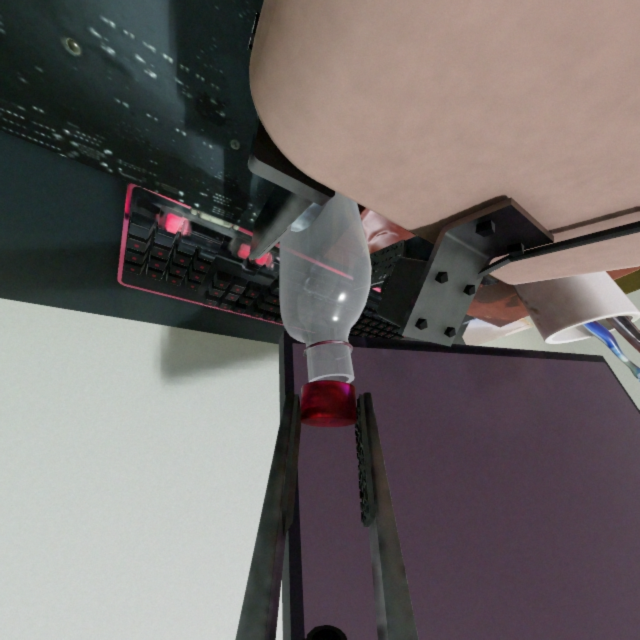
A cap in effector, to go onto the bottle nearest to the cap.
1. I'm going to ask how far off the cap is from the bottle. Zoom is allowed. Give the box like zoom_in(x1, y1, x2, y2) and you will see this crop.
zoom_in(270, 350, 370, 450)
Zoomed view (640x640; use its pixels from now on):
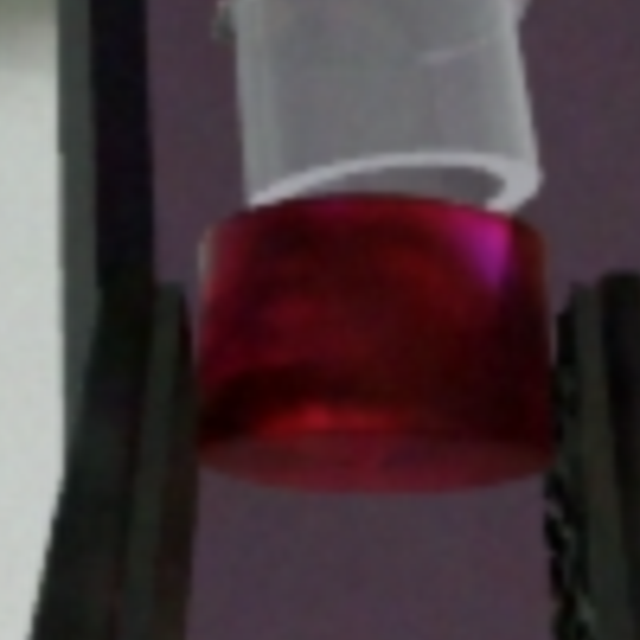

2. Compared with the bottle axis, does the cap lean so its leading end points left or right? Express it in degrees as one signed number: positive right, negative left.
+6.1

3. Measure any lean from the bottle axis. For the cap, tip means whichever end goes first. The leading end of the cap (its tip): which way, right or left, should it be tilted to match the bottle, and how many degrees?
Left, 6.1°

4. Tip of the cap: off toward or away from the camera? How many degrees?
Away, 2.2°

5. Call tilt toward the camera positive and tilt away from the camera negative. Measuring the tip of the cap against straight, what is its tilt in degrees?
-2.2°

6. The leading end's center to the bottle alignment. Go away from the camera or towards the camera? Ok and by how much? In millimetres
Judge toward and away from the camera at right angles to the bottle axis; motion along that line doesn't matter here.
towards, 5 mm

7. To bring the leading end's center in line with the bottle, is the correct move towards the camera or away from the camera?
towards
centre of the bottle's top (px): (394, 199)
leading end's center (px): (372, 248)
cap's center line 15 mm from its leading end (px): (372, 430)
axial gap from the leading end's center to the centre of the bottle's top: 3 mm
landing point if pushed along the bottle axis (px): (368, 218)
